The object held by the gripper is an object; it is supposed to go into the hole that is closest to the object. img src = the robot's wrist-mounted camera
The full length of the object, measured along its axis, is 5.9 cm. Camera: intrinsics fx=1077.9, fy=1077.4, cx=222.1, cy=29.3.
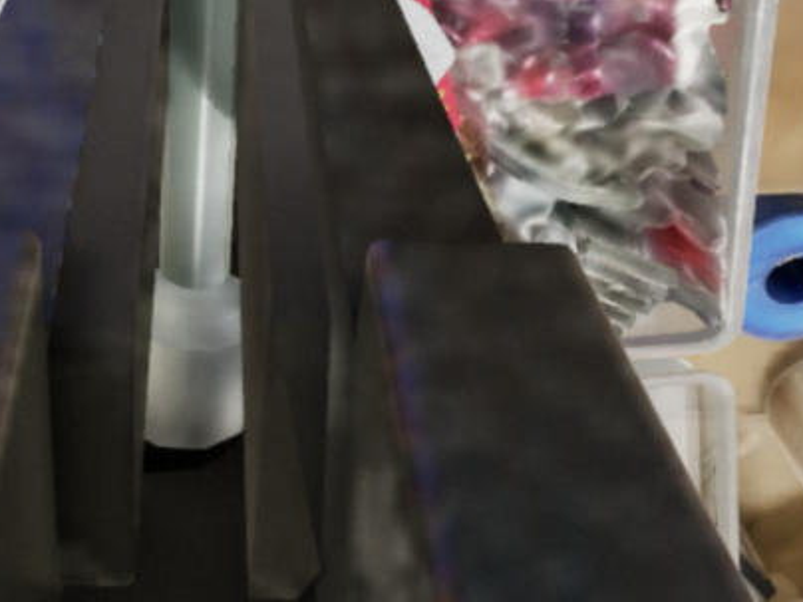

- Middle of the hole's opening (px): [172, 409]
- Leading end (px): [182, 416]
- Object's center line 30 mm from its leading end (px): [206, 52]
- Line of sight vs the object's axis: 51°
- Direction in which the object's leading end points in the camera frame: [-0.07, 0.94, 0.34]
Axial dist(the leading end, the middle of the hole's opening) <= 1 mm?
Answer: No
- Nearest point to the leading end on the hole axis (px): [164, 355]
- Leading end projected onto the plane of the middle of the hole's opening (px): [189, 473]
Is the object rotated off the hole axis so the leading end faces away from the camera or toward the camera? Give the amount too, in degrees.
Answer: Toward, 4°
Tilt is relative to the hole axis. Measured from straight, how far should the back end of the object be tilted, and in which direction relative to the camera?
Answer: 4°, toward the camera
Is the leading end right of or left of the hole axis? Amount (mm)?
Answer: Right, 0.7 mm
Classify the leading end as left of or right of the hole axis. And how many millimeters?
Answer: Right, 0.7 mm
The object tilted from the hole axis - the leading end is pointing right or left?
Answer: Left
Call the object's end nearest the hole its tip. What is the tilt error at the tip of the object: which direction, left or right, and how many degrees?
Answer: Left, 9°
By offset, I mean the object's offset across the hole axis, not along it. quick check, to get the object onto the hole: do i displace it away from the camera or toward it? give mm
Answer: away from the camera, 7.0 mm
